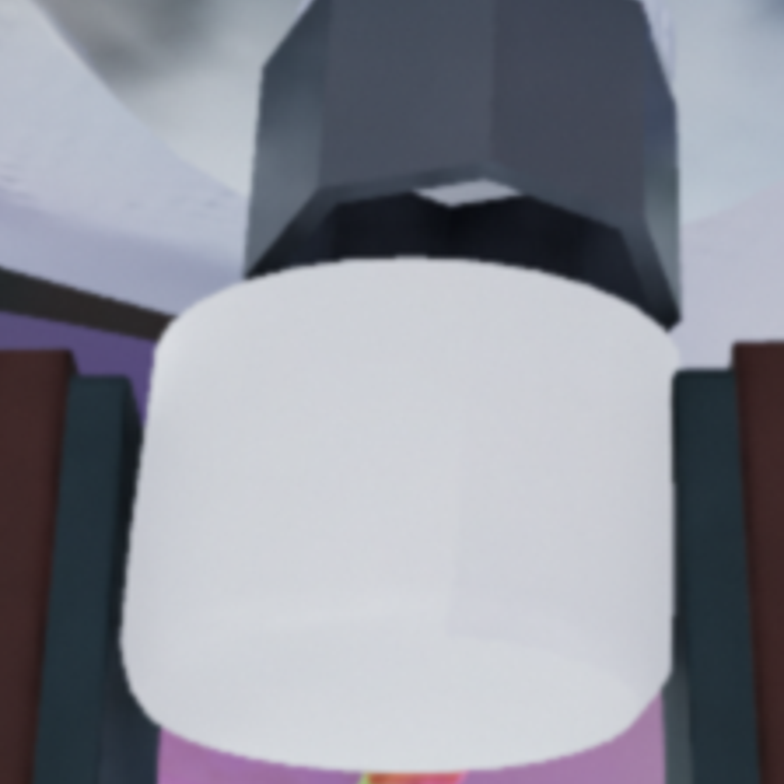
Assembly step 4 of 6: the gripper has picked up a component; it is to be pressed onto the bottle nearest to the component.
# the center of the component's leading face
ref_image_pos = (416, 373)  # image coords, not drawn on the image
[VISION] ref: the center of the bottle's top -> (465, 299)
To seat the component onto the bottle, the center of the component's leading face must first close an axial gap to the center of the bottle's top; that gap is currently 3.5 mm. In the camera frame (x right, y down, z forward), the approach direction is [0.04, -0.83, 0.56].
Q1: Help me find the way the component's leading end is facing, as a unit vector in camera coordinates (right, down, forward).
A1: [0.02, -0.92, 0.39]
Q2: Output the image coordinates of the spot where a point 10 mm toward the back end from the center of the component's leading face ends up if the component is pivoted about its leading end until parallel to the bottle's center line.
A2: (409, 534)
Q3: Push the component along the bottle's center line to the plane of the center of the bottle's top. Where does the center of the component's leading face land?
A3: (419, 320)
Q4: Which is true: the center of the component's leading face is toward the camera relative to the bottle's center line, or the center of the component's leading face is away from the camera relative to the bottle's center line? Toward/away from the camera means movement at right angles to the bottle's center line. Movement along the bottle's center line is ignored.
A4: Away
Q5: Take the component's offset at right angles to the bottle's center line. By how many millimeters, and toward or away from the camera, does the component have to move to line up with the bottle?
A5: 2.1 mm toward the camera.
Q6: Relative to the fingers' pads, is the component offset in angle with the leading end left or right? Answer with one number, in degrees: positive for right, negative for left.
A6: 0.7
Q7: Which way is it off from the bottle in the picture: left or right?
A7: Left
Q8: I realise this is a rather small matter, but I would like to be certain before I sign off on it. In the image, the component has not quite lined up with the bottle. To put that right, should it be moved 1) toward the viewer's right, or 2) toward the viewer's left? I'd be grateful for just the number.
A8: 1
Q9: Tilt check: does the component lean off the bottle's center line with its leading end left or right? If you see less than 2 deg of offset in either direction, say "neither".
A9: neither
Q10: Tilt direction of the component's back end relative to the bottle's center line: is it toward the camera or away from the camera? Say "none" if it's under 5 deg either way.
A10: Away
